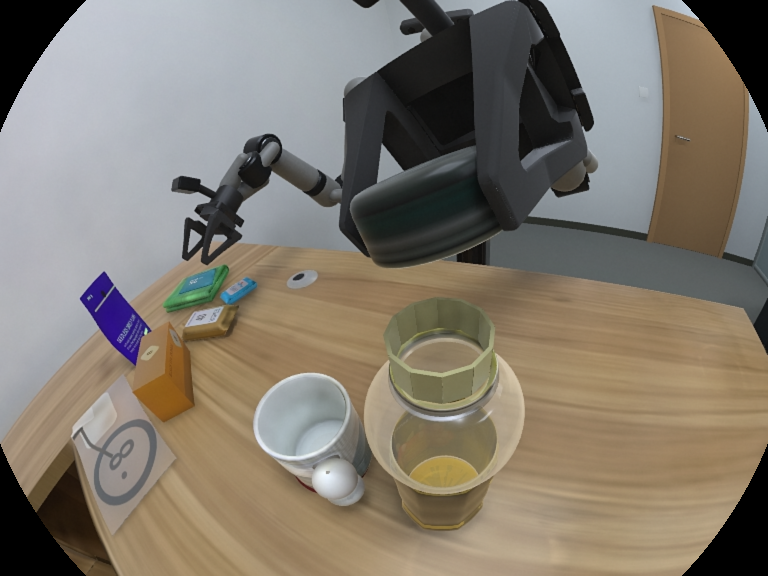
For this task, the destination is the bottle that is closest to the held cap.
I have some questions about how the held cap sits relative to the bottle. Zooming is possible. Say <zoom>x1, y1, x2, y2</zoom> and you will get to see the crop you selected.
<zoom>270, 120, 630, 480</zoom>
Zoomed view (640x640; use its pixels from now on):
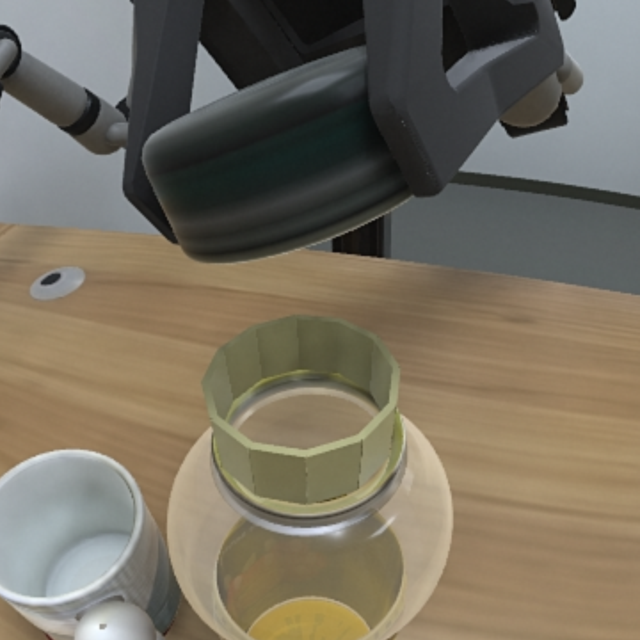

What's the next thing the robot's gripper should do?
Tilt the held cap's upper end 16.2° right and 8.5° to the near side, pivoting on its lower end. Shift the held cap 3.4 mm left and 5.7 mm to the near side. Then slide it straight on.
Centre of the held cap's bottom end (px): (309, 195)
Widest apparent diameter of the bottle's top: 198 px
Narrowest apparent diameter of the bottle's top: 139 px
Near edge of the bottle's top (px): (302, 457)
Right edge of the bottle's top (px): (400, 369)
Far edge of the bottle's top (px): (299, 314)
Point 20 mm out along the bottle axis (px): (294, 282)
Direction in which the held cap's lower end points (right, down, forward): [0.41, 0.84, 0.36]
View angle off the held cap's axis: 74.6°
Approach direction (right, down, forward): [0.17, 0.81, 0.56]
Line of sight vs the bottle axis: 45.7°
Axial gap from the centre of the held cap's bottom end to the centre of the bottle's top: 31.6 mm
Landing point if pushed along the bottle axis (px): (318, 353)
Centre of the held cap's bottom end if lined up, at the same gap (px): (288, 213)
